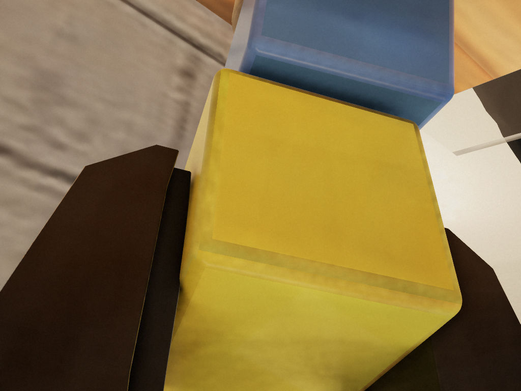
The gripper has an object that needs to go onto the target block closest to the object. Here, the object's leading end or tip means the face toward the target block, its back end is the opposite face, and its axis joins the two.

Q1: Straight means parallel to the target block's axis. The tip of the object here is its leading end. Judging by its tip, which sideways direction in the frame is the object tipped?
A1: Left

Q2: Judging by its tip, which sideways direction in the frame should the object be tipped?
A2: Right

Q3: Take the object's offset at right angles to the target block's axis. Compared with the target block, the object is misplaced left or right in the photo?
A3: Left

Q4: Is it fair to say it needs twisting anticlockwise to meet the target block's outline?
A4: Yes

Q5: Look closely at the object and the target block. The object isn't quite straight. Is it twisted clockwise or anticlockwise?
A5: clockwise

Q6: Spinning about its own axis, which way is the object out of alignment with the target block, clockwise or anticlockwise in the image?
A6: It's out clockwise.

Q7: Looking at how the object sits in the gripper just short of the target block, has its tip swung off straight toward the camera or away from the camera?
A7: Its tip has swung 18° away from the camera.

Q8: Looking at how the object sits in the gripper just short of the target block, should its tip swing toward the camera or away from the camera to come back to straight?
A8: Its tip should swing 18° toward the camera.

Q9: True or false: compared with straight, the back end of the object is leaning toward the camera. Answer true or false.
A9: true
